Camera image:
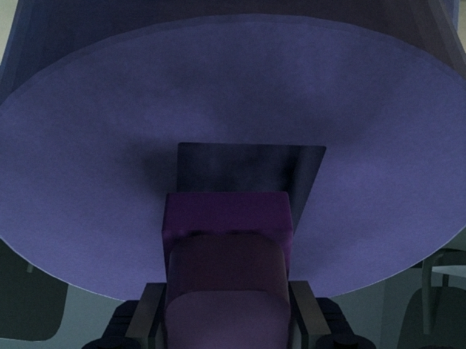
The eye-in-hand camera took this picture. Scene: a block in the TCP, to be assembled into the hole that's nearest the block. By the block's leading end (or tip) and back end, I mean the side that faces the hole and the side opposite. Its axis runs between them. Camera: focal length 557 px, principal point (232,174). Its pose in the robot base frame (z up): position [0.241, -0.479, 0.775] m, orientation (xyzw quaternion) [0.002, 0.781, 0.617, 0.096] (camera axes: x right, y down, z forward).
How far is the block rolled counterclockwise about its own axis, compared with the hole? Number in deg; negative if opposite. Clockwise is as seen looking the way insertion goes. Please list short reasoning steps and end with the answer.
Across its leading end, its midline runs from (173,273) to (280,272)
Matched to the hole, that would run from (173,270) to (280,275)
So it's rolled about 5° counterclockwise
=> 5
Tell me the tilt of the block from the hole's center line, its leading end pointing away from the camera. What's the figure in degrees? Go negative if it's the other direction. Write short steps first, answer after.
If it were straight, the block would be seen about 64° from end-on
It's seen about 48° from end-on
Its back end leans 64 - 48 = 16° closer to the camera, so its leading end points farther from the camera
=> 16
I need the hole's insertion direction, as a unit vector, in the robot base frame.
[0.23, 0.37, -0.90]
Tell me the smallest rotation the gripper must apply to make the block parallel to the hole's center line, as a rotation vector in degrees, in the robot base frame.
[-16, 1, -4]
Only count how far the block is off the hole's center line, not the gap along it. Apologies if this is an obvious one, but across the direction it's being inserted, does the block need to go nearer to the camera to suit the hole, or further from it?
nearer
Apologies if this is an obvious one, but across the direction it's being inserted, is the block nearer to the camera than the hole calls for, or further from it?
further
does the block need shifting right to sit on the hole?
yes
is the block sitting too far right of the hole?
no
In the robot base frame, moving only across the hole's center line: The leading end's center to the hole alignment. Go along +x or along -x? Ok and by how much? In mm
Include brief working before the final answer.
Move right ≈ 4.2 mm, along [-0.97, 0.12, -0.20]
Move farther from the camera ≈ -11.6 mm, along [0.03, 0.92, 0.38]
x: 4.2 × -0.97 + -11.6 × 0.03 = -4.4 mm
=> -x, 4.4 mm
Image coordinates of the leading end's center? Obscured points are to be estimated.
(227,273)
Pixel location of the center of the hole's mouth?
(238,217)
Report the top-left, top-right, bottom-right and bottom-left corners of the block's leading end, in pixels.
(166,190), (288,190), (275,338), (178,338)
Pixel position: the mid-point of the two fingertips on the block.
(227,323)
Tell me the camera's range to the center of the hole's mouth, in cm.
16.2 cm
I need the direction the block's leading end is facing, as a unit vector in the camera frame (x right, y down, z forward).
[-0.01, -0.61, 0.79]
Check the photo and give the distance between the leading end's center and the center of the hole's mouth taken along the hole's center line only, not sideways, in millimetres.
11.9 mm
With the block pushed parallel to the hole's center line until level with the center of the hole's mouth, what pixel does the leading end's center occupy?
(225,237)
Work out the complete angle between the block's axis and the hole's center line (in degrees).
17 deg
